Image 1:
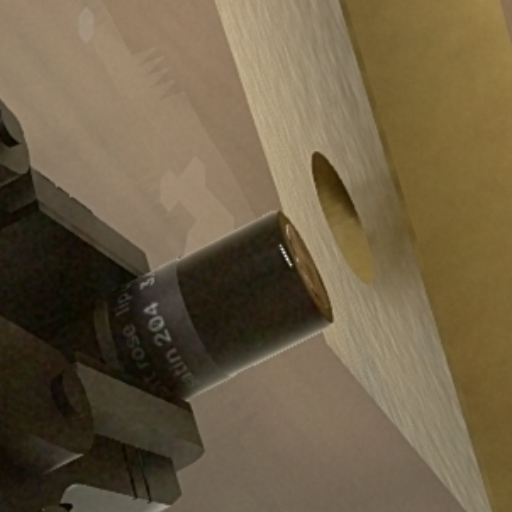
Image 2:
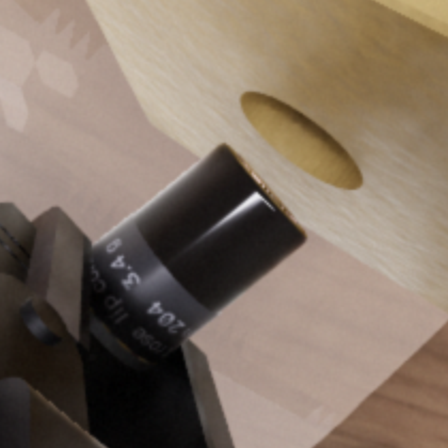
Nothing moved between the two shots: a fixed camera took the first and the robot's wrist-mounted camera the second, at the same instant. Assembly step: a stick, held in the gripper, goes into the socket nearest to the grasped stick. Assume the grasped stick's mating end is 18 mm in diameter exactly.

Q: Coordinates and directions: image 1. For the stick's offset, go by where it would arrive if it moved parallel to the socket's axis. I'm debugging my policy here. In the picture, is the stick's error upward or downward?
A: Downward
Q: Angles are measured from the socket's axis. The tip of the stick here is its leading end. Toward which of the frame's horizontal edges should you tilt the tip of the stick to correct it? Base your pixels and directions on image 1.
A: Toward the bottom edge
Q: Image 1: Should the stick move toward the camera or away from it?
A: toward
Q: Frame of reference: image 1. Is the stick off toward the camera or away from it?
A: away
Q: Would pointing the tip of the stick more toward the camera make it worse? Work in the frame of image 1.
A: Yes
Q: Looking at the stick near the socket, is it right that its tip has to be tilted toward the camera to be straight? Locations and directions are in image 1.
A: No
